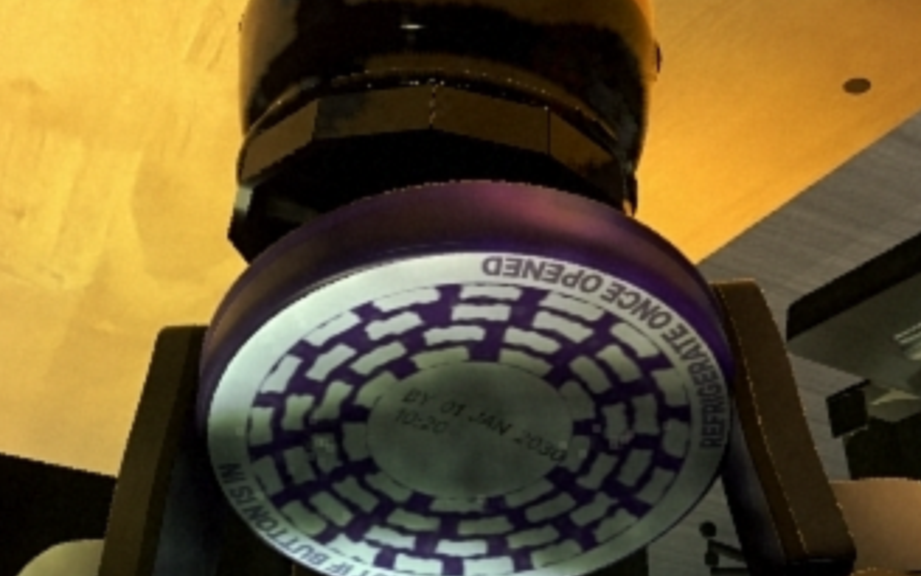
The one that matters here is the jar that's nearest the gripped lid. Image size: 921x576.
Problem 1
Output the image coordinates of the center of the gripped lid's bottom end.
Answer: (466, 384)
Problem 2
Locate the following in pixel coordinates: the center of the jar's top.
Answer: (431, 251)
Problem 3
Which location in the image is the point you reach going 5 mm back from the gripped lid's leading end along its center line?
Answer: (468, 417)
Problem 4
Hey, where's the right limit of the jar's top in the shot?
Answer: (636, 266)
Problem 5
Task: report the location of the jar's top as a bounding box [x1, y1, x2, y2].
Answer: [229, 128, 633, 340]
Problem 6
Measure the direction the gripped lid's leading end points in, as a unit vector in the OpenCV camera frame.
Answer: [-0.03, -0.51, 0.86]
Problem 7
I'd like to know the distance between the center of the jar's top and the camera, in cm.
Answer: 14.7 cm
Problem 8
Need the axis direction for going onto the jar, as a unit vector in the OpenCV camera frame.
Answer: [0.06, -0.75, 0.66]
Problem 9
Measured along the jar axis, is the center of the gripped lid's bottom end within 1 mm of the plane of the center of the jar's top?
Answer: No
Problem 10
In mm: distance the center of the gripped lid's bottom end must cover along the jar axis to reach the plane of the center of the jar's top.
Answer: 22.2 mm
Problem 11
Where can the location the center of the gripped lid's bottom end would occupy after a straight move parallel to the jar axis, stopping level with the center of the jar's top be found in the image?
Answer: (474, 232)
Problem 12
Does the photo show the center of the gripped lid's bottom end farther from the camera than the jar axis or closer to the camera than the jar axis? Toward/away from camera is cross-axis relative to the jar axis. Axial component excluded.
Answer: Closer
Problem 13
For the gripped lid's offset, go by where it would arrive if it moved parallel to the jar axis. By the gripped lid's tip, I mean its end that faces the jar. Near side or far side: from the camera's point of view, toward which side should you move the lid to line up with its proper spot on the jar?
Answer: Far side
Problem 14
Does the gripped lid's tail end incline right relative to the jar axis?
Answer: Yes
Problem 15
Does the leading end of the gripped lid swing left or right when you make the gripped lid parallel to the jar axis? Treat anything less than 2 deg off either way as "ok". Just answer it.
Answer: Right
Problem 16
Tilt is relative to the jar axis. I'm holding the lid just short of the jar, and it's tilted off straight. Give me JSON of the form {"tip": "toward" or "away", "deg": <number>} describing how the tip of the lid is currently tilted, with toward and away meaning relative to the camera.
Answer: {"tip": "away", "deg": 18}
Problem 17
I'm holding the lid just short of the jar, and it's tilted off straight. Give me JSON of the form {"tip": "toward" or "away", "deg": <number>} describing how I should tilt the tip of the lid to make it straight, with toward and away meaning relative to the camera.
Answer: {"tip": "toward", "deg": 18}
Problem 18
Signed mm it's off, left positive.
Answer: -6.1 mm
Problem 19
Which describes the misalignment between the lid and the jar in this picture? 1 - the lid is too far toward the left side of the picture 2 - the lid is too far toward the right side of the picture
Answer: 2
